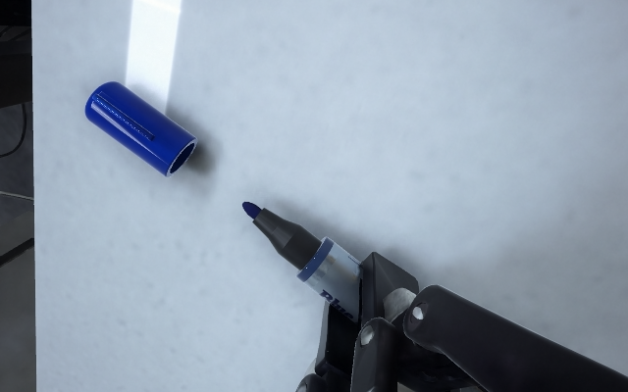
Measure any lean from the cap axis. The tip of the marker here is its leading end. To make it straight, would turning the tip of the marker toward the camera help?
Yes
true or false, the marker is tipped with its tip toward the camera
false
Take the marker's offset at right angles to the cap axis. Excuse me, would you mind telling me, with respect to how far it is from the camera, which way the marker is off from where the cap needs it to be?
Too near the camera
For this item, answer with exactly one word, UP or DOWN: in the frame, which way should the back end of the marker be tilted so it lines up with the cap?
UP
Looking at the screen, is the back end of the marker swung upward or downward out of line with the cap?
downward
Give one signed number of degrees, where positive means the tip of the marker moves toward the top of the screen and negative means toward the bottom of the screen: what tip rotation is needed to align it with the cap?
-2.0
